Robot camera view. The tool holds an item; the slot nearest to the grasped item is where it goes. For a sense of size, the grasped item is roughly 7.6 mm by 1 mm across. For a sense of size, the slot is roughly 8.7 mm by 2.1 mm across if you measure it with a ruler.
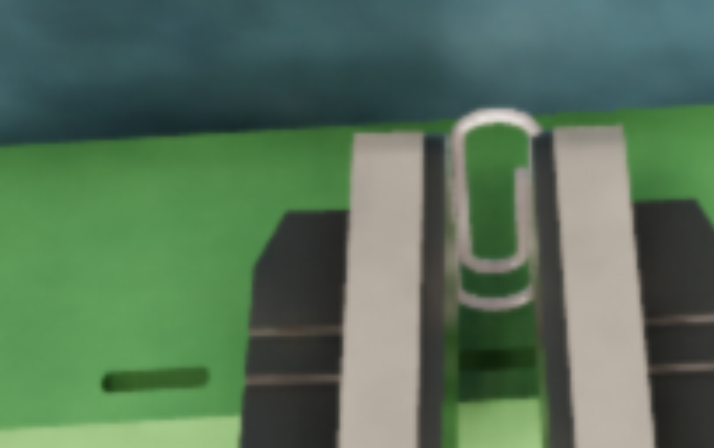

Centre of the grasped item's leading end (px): x=496, y=306
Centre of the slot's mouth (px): x=508, y=358
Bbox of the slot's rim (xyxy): [454, 345, 563, 372]
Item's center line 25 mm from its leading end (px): x=489, y=142
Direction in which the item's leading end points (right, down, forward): [0.02, 0.48, 0.88]
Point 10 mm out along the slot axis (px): x=504, y=279
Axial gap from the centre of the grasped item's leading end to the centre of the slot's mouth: 0.6 mm
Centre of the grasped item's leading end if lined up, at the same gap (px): x=508, y=354
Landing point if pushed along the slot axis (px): x=497, y=311
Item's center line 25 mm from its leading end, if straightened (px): x=483, y=90
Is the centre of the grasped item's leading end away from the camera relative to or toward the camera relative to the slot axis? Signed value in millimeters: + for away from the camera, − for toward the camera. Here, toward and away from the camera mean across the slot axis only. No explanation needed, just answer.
+5.0
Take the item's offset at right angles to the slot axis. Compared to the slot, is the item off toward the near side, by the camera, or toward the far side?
Toward the far side, 5.0 mm.
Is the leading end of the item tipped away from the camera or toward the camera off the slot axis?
Away
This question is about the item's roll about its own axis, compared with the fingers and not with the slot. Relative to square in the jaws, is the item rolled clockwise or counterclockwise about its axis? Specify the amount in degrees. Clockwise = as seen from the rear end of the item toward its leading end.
Counterclockwise, 1.1 degrees
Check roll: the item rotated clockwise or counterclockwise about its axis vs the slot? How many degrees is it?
Clockwise, 0.5 degrees
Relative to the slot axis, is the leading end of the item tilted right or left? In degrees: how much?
Left, 0.4 degrees
